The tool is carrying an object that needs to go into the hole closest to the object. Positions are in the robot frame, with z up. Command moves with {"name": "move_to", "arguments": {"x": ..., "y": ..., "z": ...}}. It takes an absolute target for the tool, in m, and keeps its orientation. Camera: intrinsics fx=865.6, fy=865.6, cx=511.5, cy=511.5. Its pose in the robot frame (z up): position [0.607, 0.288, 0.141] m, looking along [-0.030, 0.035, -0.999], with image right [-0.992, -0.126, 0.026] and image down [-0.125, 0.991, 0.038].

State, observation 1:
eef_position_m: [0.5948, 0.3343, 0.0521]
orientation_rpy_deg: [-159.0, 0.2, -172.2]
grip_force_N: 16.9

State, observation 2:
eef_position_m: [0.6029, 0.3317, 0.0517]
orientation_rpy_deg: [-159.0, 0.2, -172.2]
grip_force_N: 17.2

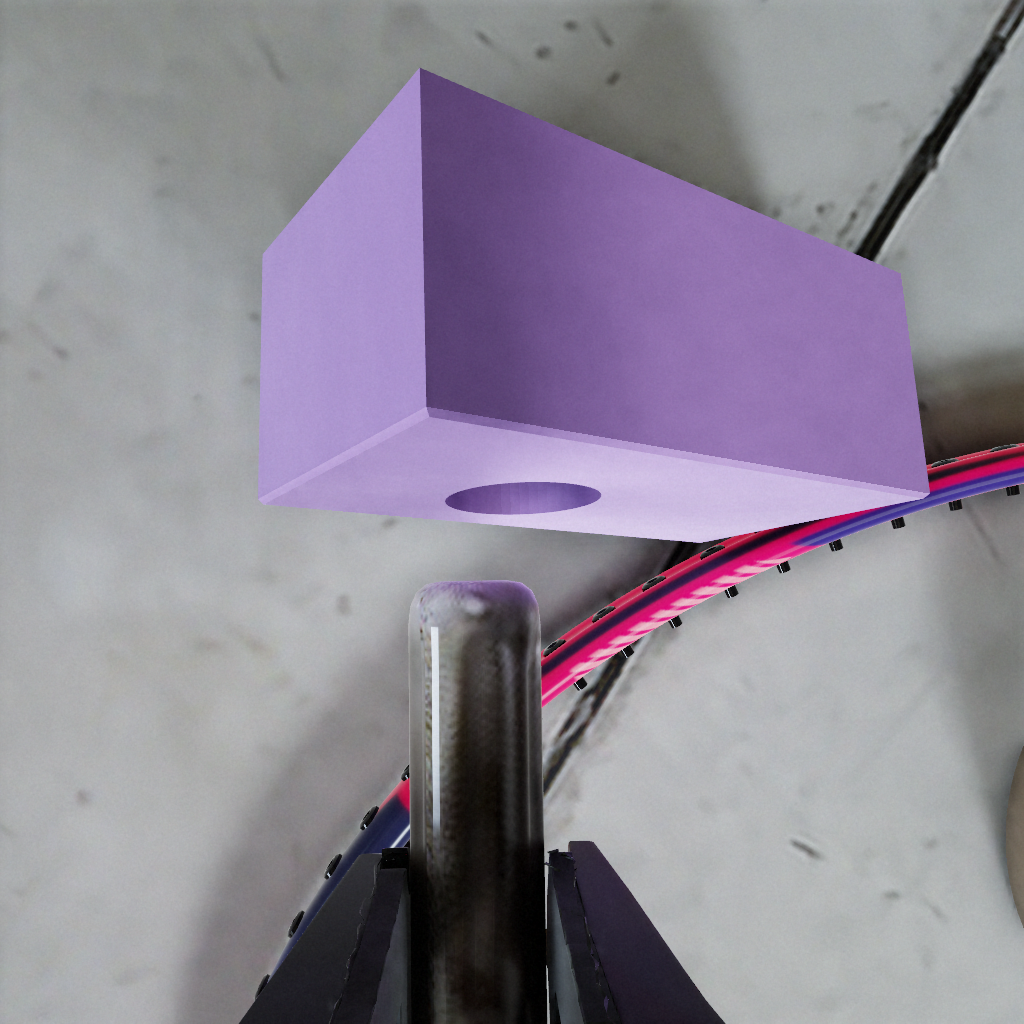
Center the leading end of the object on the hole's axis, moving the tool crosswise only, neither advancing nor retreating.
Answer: {"name": "move_to", "arguments": {"x": 0.5973, "y": 0.3319, "z": 0.0472}}
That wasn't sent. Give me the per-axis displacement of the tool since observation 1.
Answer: [0.0081, -0.0026, -0.0004]
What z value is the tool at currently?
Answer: 0.0517
